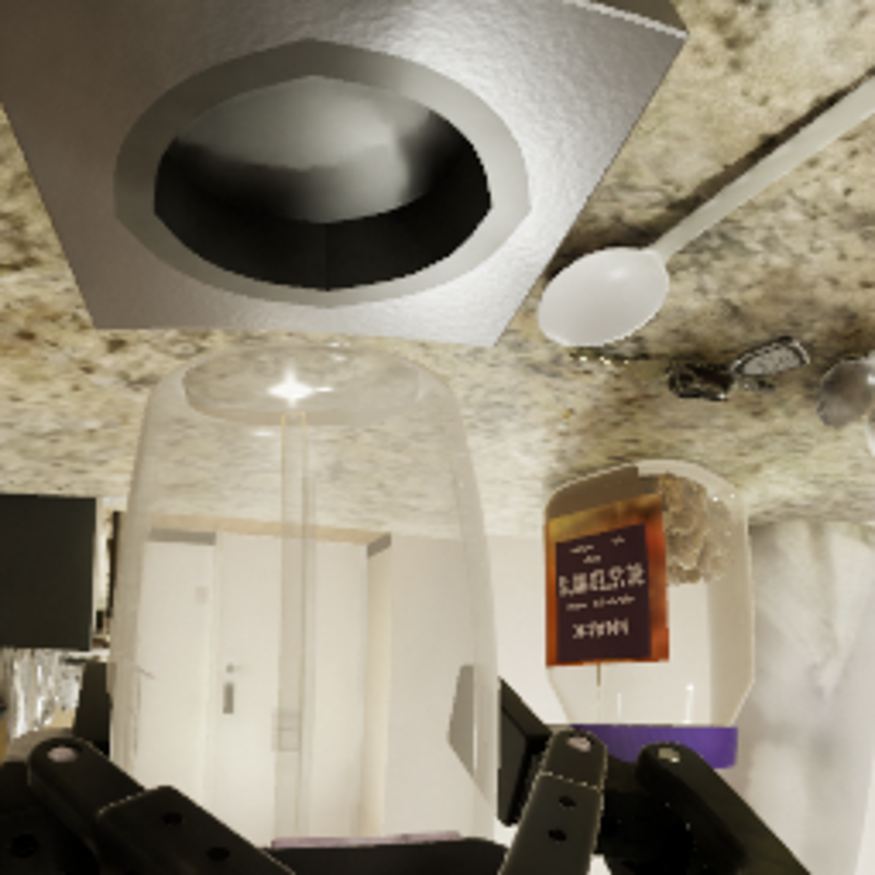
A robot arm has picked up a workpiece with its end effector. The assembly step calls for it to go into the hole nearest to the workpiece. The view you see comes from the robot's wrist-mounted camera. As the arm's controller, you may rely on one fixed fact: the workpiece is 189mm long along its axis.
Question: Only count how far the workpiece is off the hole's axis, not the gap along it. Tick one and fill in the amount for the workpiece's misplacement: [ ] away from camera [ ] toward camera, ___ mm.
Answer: Away from camera, 12.7 mm
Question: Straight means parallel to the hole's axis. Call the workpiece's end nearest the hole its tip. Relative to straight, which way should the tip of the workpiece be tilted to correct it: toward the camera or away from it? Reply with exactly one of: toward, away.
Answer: away
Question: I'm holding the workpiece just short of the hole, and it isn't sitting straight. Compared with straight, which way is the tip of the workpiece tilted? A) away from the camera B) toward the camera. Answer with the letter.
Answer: B
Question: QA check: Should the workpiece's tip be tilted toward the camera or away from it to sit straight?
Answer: The tip should be tilted 10° away from the camera.
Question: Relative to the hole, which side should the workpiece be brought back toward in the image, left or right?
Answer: Right
